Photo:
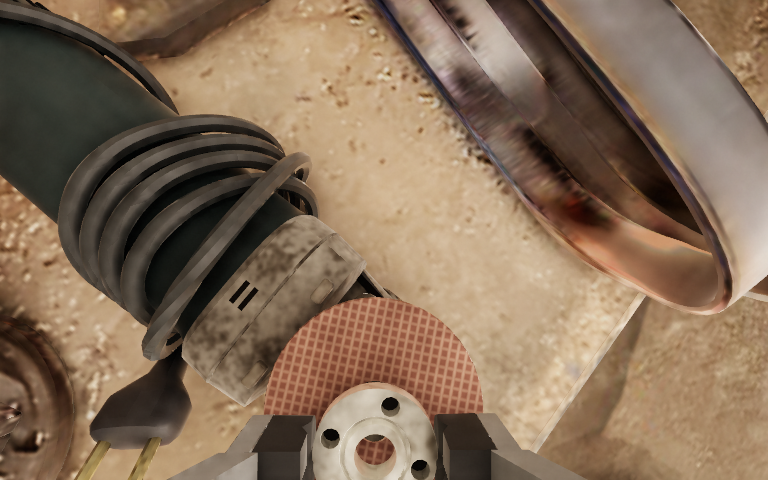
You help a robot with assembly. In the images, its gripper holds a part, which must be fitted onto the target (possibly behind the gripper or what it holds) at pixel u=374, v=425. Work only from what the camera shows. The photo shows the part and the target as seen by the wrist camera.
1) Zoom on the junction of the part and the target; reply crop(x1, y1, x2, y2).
crop(260, 280, 460, 480)
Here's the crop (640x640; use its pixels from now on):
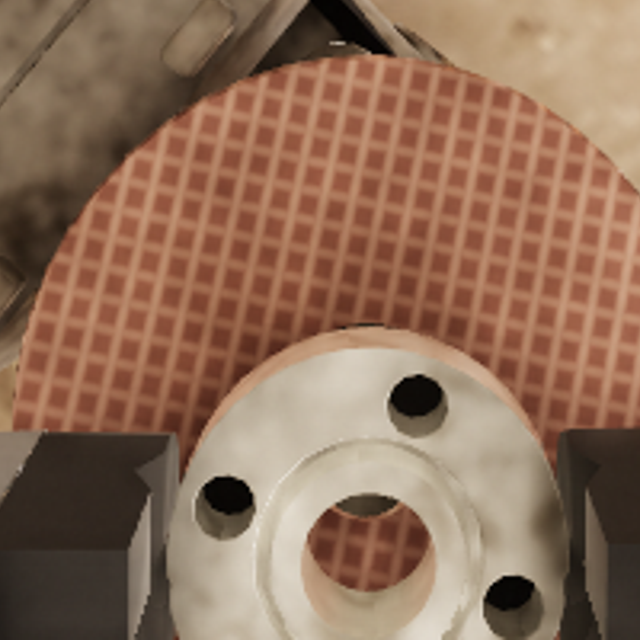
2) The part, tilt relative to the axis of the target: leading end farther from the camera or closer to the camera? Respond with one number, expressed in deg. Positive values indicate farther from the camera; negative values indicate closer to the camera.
-1
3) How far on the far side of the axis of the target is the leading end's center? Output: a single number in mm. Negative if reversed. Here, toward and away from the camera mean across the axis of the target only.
4.0
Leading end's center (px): [368, 524]
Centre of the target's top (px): [366, 466]
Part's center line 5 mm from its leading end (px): [368, 558]
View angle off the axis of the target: 22 deg
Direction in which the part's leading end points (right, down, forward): [-0.02, 0.10, 0.99]
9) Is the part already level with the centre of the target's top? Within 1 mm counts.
Yes
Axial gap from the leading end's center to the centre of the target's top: 0.7 mm
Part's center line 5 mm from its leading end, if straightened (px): [368, 556]
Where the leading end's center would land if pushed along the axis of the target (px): [368, 519]
